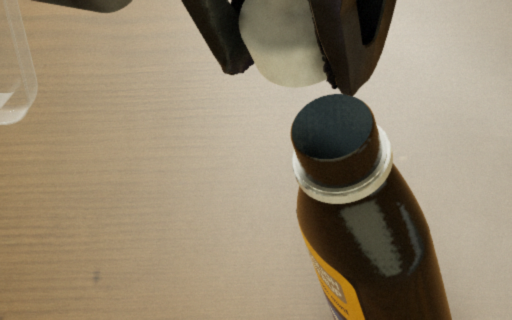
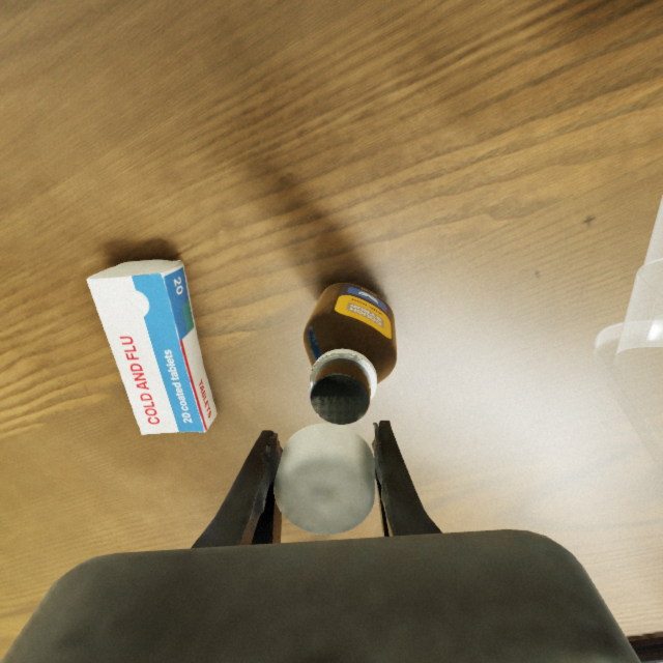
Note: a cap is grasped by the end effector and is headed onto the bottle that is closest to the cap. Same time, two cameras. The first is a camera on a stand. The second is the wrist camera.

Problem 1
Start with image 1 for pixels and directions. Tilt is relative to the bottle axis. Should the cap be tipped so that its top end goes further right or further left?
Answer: right
